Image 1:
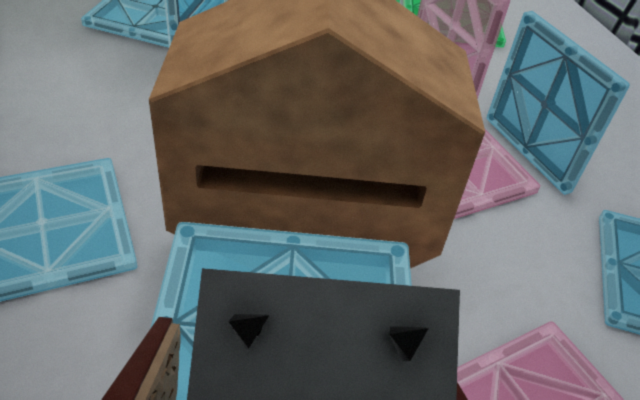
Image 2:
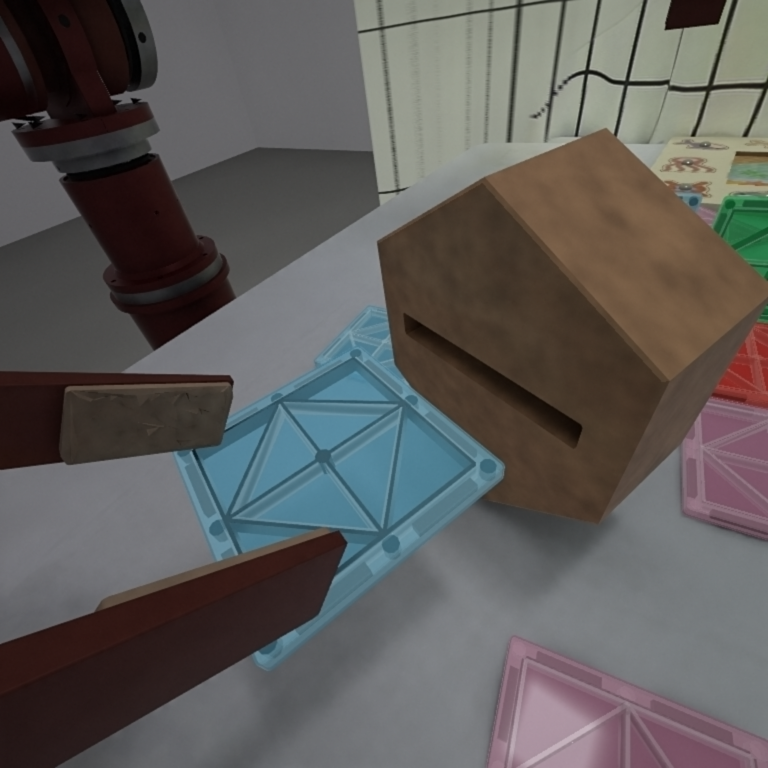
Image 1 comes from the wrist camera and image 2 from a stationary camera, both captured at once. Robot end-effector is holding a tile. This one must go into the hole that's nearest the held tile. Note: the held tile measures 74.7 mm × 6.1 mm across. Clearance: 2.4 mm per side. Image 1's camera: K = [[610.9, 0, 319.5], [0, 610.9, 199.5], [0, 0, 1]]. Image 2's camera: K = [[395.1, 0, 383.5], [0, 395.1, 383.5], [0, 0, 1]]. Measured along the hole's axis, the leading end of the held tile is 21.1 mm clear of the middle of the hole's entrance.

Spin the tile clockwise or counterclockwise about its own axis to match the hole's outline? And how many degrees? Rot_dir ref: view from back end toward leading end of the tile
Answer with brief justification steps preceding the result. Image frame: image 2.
Across its leading end, its midline runs from (360, 349) to (505, 469)
Matched to the hole, that would run from (360, 350) to (505, 468)
So it's rolled about 1° clockwise
=> Counterclockwise, 1°

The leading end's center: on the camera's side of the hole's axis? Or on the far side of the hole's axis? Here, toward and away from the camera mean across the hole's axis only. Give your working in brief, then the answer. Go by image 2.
Image 2: leading end at (419, 399), hole at (475, 369)
Image 1: leading end at (293, 236), hole at (310, 187)
Let g be the gap along the axis, d the offset away from image 2's camera, and s the offset downward in image 2
s ≈ -1.7 mm
In image 2 it looks 20.4 mm out along the axis: 0.84 g + 0.54 d = 20.4
In image 1 it looks -4.4 mm across the axis (right is positive): -0.64 d + 0.77 s = -4.4
Solving: g = 21.2 mm, d = 4.8 mm
=> Far side

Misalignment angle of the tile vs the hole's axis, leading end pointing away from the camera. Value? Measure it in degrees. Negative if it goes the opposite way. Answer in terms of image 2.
-1

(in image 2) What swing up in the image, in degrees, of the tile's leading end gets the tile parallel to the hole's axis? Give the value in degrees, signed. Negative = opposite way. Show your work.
Leading end at (419, 399)
50 mm back along its center line: (288, 486)
If it were straight, that would be at (286, 483)
The difference has a component of 3.4 px down in the image
At about 3.44 px/mm, that's 3.4 / 3.44 = 1.0 mm
Its back end leans asin(1.0 / 50) = 1° that way, so its leading end points up in the image
=> -1

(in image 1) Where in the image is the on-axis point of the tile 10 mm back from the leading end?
(291, 261)

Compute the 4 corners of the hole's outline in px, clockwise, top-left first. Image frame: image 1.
(195, 164), (427, 186), (420, 208), (196, 187)

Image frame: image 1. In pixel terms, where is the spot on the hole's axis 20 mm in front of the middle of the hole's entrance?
(307, 229)

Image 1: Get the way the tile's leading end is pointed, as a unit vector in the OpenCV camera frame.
[0.03, -0.72, 0.69]

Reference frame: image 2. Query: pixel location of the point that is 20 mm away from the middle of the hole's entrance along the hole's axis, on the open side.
(430, 398)

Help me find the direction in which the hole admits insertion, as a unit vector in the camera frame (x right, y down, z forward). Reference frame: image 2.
[0.81, -0.47, 0.35]

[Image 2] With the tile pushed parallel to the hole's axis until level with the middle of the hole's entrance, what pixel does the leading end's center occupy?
(466, 370)

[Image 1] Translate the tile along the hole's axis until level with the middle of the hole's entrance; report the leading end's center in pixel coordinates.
(297, 191)
